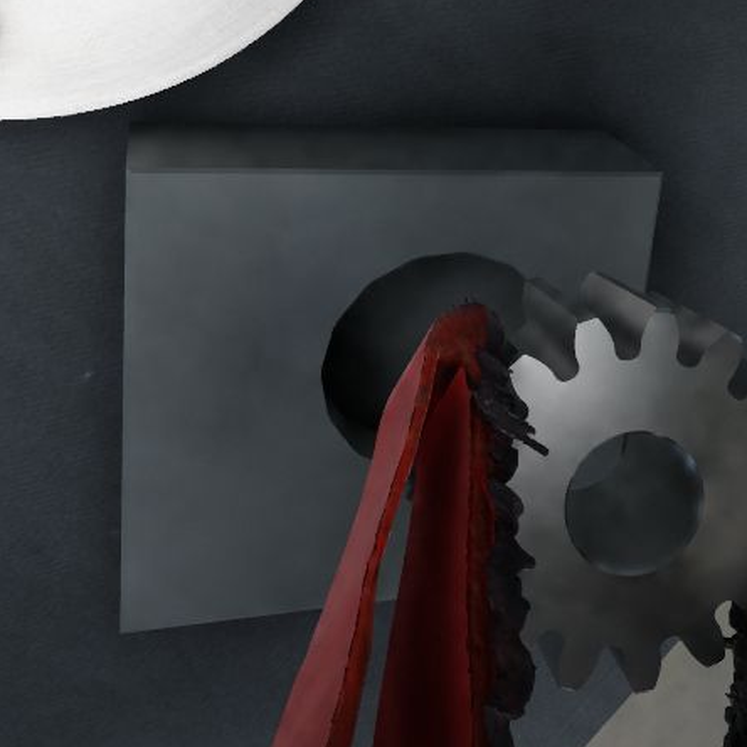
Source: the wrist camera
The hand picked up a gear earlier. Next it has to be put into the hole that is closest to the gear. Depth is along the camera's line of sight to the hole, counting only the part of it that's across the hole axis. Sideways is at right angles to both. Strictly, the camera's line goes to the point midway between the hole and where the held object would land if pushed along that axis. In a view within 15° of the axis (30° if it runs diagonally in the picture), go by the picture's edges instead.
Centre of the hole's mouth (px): [443, 365]
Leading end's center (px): [572, 432]
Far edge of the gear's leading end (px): [651, 561]
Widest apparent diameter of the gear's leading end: 326 px
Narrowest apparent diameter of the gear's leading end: 302 px
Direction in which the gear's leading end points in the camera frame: [-0.21, -0.04, 0.98]
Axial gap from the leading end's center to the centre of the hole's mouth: 53.8 mm
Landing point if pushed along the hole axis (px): [462, 273]
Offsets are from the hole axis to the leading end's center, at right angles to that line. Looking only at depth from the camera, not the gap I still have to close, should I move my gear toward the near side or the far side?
Toward the far side.
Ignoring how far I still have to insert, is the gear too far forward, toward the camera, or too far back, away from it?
It's too far forward.
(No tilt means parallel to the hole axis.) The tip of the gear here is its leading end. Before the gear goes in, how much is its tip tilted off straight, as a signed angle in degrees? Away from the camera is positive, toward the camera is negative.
+15°
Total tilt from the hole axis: 15°
